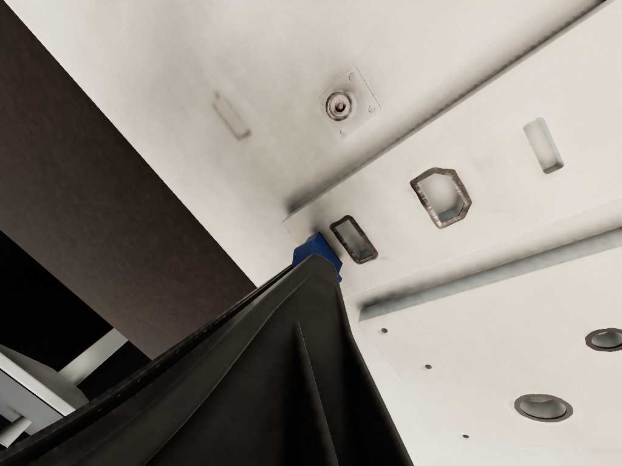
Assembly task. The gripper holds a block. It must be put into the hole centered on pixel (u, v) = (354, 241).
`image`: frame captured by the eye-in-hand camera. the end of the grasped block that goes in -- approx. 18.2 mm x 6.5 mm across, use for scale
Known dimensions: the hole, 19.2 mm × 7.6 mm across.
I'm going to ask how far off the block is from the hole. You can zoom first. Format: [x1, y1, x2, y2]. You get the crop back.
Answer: [260, 170, 420, 330]
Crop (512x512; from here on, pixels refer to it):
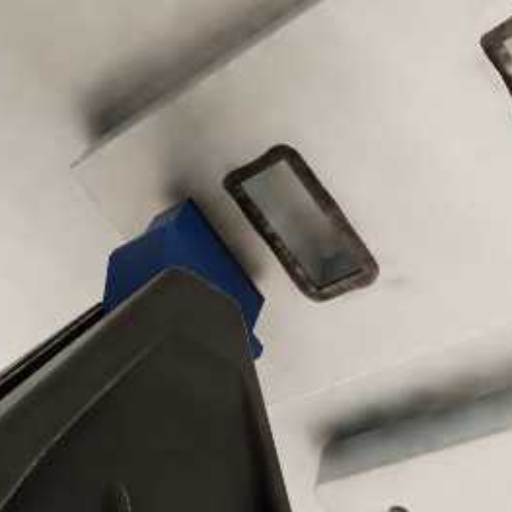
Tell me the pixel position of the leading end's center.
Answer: (210, 257)
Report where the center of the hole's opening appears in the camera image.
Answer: (301, 227)
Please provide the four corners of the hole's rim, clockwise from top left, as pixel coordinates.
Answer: (237, 184), (284, 158), (364, 270), (317, 291)
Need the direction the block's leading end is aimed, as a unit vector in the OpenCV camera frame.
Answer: [0.32, -0.45, 0.83]
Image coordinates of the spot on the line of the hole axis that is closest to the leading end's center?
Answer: (298, 236)
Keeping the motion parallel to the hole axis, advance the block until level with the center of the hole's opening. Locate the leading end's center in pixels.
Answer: (214, 248)
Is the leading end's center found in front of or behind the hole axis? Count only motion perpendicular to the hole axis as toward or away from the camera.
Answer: behind
